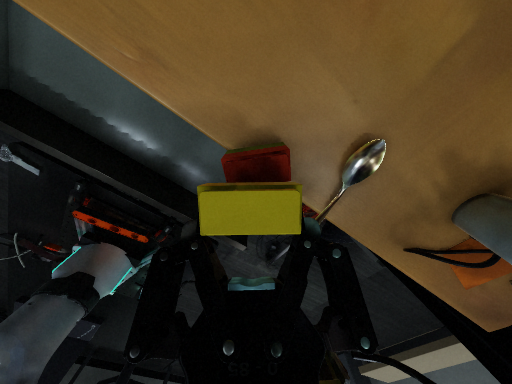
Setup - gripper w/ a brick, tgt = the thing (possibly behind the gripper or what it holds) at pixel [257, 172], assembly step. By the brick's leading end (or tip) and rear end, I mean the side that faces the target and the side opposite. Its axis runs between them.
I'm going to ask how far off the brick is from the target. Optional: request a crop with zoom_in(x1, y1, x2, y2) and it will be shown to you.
zoom_in(200, 120, 350, 270)
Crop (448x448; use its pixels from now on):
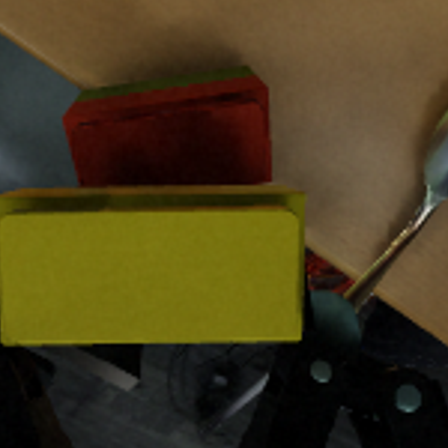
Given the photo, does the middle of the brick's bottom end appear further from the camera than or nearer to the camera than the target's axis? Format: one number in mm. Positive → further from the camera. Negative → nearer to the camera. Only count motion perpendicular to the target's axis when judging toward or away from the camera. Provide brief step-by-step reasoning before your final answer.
Leading end at (152, 250), target at (170, 156)
Gap along the axis ≈ 37.6 mm
Pushed straight on, it lands at (156, 188)
Its miss has a component of 31.8 px further from the camera
Scale that way ≈ 2.94 px/mm
Offset = 31.8 / 2.94 = 10.8 mm
So: 10.8
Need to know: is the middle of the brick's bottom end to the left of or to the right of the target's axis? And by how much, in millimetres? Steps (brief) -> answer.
Leading end at (152, 250), target at (170, 156)
Gap along the axis ≈ 37.6 mm
Pushed straight on, it lands at (156, 188)
Its miss has a component of 14.0 px to the left
Scale that way ≈ 3.17 px/mm
Offset = 14.0 / 3.17 = 4.4 mm
So: Left, 4.4 mm
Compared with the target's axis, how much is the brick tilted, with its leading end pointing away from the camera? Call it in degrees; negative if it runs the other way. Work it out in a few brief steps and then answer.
If it were straight, the brick would be seen about 32° from end-on
It's seen about 13° from end-on
Its rear end leans 32 - 13 = 19° nearer to the camera, so its leading end points further from the camera
So: 19
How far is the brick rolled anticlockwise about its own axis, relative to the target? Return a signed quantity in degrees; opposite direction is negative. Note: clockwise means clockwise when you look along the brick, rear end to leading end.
-8
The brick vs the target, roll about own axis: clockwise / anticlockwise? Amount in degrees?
Clockwise, 8°
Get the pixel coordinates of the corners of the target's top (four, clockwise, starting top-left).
(67, 127), (263, 99), (267, 183), (87, 207)
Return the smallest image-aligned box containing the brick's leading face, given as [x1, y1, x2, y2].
[20, 184, 283, 313]
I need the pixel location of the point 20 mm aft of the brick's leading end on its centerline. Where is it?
(150, 272)
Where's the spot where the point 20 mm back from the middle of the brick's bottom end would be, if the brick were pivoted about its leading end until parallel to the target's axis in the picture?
(150, 301)
